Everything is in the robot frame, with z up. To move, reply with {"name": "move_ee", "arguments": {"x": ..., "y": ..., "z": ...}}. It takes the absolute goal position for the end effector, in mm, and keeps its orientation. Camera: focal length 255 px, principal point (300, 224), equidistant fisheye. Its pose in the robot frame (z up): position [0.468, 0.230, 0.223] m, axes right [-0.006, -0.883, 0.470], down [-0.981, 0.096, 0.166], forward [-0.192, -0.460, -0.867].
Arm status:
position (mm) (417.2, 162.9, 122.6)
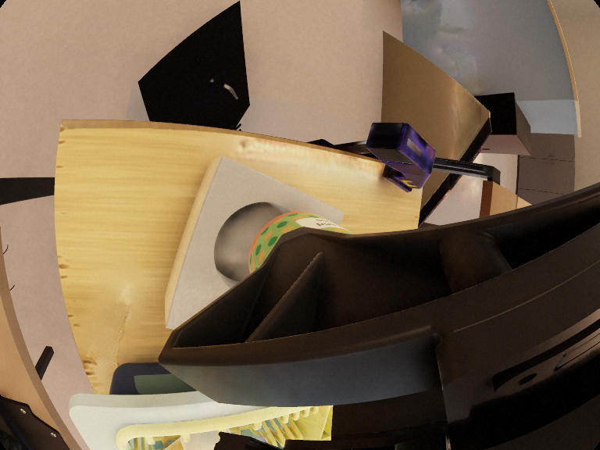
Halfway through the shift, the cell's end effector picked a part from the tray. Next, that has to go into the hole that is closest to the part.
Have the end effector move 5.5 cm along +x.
{"name": "move_ee", "arguments": {"x": 472.2, "y": 162.9, "z": 122.6}}
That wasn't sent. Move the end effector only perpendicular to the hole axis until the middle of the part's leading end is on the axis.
{"name": "move_ee", "arguments": {"x": 420.6, "y": 180.3, "z": 122.6}}
